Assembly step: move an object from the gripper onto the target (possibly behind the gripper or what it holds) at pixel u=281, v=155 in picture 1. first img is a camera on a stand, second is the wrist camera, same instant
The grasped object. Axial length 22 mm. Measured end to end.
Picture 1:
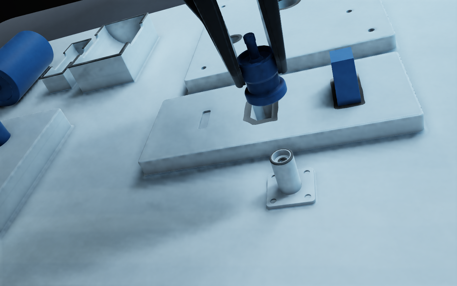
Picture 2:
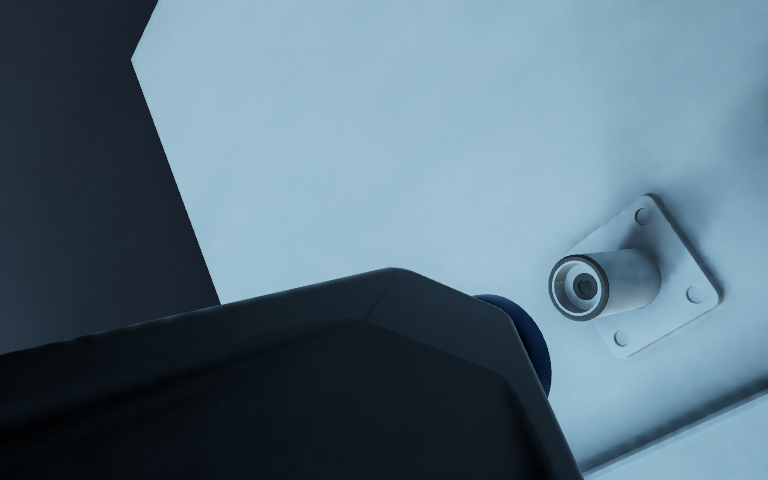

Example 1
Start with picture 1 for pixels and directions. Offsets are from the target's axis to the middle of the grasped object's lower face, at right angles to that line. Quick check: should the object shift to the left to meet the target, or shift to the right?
It should shift to the left.
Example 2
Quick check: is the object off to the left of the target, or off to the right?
It's off to the right.
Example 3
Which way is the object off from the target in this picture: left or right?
right
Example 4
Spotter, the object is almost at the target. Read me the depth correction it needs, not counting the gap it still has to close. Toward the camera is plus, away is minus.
+6.1 mm
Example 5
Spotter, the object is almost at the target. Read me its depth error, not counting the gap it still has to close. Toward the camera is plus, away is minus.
-6.1 mm
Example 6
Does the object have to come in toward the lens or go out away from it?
in
